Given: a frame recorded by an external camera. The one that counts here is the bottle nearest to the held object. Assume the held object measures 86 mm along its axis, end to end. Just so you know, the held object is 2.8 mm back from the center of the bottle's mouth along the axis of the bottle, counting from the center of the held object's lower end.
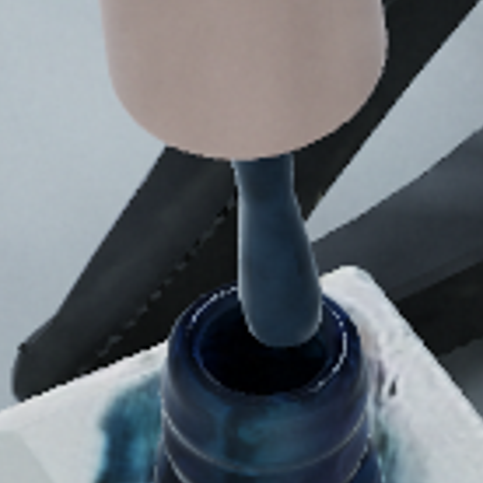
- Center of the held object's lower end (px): (285, 329)
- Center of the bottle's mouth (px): (264, 341)
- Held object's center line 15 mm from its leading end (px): (263, 167)
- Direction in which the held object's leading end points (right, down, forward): [0.09, 0.61, 0.79]
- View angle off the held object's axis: 38°
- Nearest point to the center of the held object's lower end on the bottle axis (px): (263, 309)
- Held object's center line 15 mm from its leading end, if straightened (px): (282, 149)
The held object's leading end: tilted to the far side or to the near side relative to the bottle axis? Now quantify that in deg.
Far side, 5°
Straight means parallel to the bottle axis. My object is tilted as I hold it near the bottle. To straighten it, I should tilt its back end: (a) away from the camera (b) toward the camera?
a
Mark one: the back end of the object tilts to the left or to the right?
left
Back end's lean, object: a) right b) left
b
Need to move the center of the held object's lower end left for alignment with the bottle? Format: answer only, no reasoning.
Yes
